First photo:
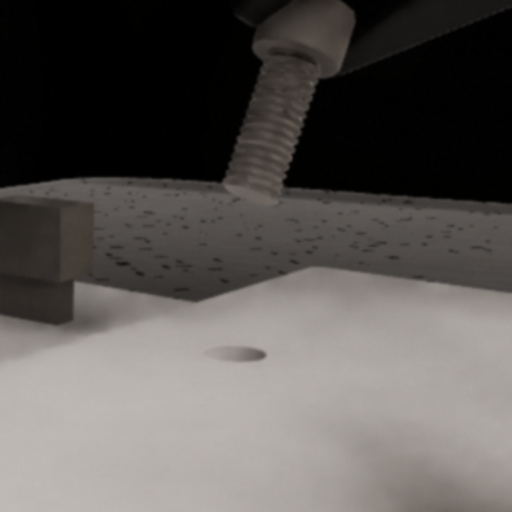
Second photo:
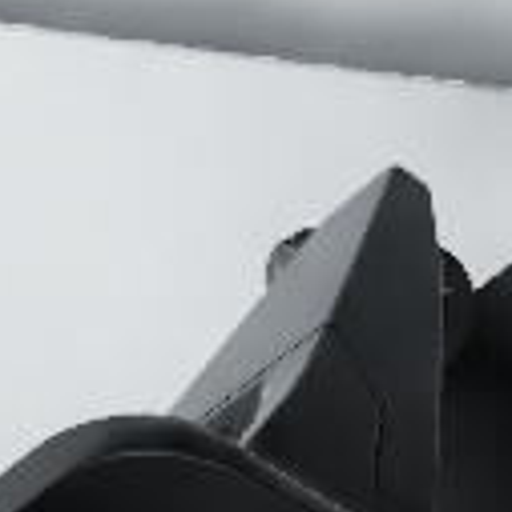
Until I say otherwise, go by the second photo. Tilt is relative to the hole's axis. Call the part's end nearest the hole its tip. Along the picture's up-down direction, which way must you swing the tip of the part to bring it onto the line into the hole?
Downward
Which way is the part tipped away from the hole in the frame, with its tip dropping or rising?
rising
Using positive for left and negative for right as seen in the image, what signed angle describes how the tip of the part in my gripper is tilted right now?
22°
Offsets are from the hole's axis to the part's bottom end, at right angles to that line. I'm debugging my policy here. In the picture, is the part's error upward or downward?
Downward
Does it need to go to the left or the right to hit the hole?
right
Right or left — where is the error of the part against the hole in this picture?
Left
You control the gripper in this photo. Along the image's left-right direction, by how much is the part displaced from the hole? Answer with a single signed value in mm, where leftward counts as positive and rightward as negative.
+0.9 mm
